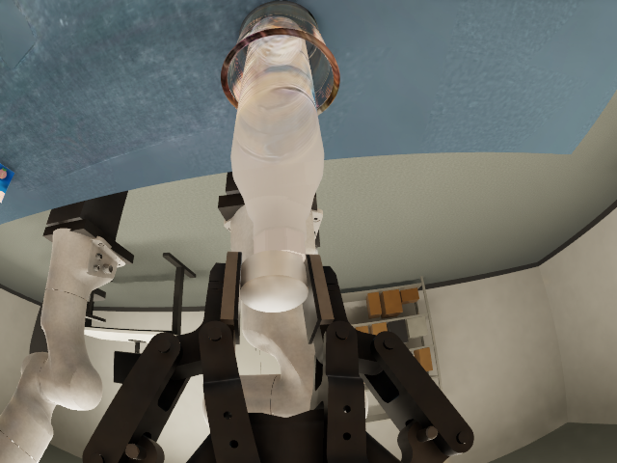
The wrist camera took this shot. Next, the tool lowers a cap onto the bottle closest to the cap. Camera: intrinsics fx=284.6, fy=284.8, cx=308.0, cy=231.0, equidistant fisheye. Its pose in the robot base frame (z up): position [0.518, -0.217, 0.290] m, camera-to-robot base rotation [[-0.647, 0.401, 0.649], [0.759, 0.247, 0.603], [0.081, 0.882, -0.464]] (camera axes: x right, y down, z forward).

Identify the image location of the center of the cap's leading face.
[272, 271]
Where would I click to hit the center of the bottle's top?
[280, 260]
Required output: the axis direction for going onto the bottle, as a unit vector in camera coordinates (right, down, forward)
[-0.08, -0.88, 0.46]
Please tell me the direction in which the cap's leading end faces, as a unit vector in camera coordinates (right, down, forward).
[-0.11, -0.71, 0.70]
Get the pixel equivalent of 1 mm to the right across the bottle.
2.1
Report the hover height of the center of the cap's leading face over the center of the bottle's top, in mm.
4.4
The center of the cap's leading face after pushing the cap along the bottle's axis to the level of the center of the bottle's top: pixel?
[272, 262]
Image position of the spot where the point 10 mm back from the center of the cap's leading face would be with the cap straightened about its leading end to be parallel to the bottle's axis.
[273, 292]
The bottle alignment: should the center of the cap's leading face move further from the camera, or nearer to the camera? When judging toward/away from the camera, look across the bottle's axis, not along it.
Nearer
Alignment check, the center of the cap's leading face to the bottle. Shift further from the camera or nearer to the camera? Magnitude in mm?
2.2 mm nearer
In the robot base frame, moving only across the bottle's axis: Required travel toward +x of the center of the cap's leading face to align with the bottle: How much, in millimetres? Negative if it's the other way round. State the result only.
-4.0
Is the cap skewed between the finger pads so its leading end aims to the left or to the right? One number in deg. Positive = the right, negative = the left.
0
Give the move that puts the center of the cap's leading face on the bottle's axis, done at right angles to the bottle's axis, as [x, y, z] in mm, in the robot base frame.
[-4.0, 1.9, 0.0]
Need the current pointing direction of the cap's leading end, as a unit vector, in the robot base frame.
[0.24, 0.16, -0.96]
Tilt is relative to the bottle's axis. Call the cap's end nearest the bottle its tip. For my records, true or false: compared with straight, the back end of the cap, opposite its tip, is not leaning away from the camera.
True
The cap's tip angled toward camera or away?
away
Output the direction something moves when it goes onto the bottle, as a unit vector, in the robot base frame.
[0.00, 0.00, -1.00]
